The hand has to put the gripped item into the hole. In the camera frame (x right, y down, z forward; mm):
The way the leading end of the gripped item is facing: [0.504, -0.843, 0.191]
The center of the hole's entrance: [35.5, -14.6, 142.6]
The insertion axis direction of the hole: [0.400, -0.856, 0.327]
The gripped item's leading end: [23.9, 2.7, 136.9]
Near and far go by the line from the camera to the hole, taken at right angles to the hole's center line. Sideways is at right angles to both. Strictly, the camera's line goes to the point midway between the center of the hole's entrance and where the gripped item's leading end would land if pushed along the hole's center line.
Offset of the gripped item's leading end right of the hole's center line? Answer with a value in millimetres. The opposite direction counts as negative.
-3
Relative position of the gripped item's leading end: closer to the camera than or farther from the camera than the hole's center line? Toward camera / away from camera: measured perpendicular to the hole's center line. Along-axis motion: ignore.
Farther
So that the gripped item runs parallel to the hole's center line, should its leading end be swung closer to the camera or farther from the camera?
Farther
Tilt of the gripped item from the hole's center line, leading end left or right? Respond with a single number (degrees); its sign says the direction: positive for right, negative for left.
7
